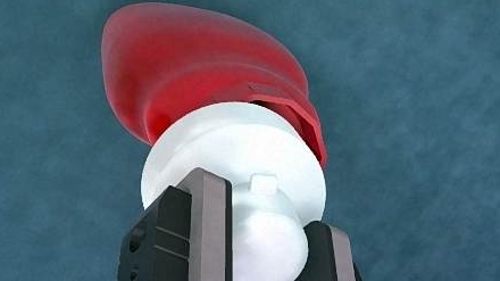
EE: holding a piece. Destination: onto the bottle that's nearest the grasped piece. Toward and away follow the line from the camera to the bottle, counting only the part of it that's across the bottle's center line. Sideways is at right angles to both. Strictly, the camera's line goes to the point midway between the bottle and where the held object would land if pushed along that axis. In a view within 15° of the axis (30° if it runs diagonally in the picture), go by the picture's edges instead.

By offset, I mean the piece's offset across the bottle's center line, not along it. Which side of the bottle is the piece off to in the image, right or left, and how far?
Left, 8.9 mm

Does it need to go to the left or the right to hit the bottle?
right

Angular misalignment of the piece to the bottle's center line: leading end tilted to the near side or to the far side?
Near side

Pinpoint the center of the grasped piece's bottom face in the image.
(225, 180)

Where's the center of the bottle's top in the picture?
(257, 164)

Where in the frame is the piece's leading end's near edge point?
(187, 113)

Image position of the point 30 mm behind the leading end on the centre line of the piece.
(258, 247)

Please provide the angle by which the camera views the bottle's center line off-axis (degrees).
24.6 deg

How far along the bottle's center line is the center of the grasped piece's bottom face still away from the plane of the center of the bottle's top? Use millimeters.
4.1 mm

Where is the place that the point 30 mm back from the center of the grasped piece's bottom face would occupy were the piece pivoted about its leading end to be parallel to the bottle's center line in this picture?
(251, 234)

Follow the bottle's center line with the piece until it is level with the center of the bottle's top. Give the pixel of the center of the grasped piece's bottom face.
(223, 174)
